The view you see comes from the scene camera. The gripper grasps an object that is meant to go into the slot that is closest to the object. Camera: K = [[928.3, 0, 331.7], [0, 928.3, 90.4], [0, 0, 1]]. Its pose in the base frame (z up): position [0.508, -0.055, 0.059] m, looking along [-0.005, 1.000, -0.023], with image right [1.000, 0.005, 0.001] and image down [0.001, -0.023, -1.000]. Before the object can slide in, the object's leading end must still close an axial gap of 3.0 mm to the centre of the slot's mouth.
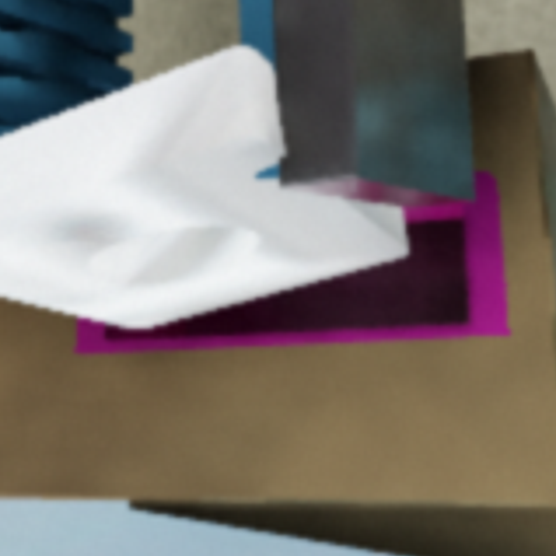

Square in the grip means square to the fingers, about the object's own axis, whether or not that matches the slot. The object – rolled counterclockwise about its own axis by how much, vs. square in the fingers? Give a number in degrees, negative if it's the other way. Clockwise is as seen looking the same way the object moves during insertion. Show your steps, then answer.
Across its leading end, its midline runs from (261, 223) to (267, 294)
Square in the fingers, that would run from (267, 222) to (261, 295)
So it's rolled about 11° counterclockwise
=> 11
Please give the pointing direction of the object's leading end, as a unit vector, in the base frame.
[0.45, 0.80, -0.40]
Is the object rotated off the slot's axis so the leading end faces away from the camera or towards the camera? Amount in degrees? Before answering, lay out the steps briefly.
Leading end at (264, 258)
20 mm back along its center line: (131, 197)
If it were straight, that would be at (160, 224)
The difference has a component of 38.8 px away from the camera
At about 11.21 px/mm, that's 38.8 / 11.21 = 3.5 mm
Its rear end leans asin(3.5 / 20) = 10° that way, so its leading end points towards the camera
=> 10 degrees towards
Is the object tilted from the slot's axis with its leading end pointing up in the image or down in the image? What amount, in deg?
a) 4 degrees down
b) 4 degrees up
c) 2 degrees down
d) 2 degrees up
a
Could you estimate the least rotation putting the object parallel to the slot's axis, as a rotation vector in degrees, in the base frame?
[6, 1, 9]
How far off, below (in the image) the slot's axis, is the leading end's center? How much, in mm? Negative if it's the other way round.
-0.4
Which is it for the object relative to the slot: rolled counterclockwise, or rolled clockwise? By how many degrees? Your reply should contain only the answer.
9 degrees counterclockwise
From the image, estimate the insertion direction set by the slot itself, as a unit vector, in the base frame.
[0.32, 0.89, -0.31]
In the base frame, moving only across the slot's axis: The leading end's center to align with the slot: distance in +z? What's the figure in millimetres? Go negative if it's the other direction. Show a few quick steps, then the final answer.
Move down in the image ≈ 0.4 mm, along [-0.29, -0.22, -0.93]
Move away from the camera ≈ 0.0 mm, along [-0.90, 0.39, 0.19]
z: 0.4 × -0.93 + 0.0 × 0.19 = -0.4 mm
=> -0.4
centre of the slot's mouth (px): (275, 265)
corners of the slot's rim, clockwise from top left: (110, 216), (461, 183), (470, 324), (104, 341)
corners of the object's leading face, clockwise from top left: (136, 261), (402, 180), (414, 254), (137, 330)
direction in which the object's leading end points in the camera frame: [0.46, 0.38, 0.80]
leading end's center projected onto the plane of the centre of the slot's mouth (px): (276, 262)
